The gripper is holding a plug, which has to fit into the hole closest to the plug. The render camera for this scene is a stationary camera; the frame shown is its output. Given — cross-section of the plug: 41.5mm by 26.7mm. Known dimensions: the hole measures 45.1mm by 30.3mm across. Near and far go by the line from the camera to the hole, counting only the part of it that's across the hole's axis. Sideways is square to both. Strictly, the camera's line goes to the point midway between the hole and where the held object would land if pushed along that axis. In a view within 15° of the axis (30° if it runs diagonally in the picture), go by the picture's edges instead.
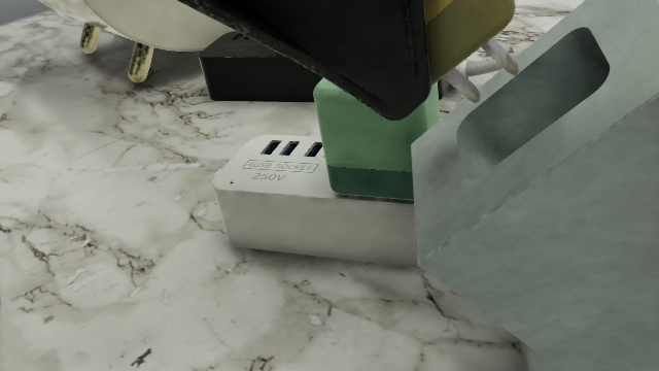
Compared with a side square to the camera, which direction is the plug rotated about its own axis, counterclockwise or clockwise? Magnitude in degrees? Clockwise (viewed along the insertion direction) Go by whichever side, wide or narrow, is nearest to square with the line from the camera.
24° clockwise
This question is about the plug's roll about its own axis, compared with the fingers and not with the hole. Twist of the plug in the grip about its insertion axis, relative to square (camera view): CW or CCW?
CW
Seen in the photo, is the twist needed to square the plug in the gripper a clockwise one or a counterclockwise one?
It's a counterclockwise twist.
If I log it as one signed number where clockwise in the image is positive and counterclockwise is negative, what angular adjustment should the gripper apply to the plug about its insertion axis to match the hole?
-8°
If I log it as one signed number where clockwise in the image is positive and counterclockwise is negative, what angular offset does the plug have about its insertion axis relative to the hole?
8°
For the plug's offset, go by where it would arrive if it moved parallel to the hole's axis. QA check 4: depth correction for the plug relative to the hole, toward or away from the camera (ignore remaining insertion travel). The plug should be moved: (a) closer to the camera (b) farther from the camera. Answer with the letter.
a
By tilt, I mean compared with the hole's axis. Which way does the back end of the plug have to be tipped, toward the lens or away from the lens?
Toward the lens
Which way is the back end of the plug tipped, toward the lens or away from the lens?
Away from the lens
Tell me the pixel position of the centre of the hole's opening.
(524, 104)
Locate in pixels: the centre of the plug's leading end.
(497, 84)
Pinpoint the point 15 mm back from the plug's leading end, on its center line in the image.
(457, 48)
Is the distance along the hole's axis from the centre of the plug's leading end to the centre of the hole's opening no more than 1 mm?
No
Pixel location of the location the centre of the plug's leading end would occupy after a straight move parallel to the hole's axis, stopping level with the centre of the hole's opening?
(517, 103)
